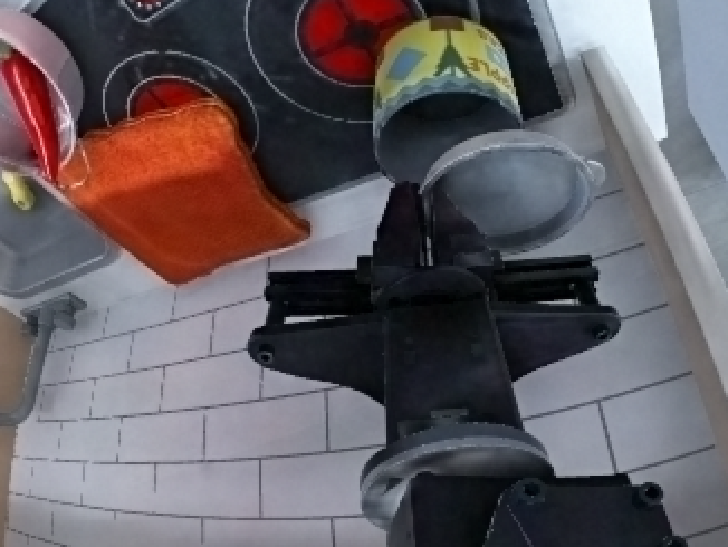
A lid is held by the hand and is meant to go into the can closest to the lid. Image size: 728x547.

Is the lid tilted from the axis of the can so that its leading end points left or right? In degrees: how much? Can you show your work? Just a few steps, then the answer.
Leading end at (502, 186)
10 mm back along its center line: (506, 208)
If it were straight, that would be at (506, 208)
The difference has a component of 0.1 px right
At about 2.82 px/mm, that's 0.1 / 2.82 = 0.0 mm
Its rear end leans asin(0.0 / 10) = 0° that way
Final answer: 0°
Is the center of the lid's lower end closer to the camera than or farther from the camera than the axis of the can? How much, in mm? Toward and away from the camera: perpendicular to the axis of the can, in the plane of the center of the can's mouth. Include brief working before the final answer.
Leading end at (502, 186), can at (450, 148)
Gap along the axis ≈ 28.8 mm
Pushed straight in, it lands at (492, 132)
Its miss has a component of 9.2 px closer to the camera
Scale that way ≈ 1.75 px/mm
Offset = 9.2 / 1.75 = 5.3 mm
Final answer: closer, 5.3 mm
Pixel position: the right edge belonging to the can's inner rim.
(521, 137)
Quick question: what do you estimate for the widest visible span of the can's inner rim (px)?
143 px
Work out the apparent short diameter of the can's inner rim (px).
101 px
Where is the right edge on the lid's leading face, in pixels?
(580, 174)
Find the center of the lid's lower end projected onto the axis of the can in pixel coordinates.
(456, 202)
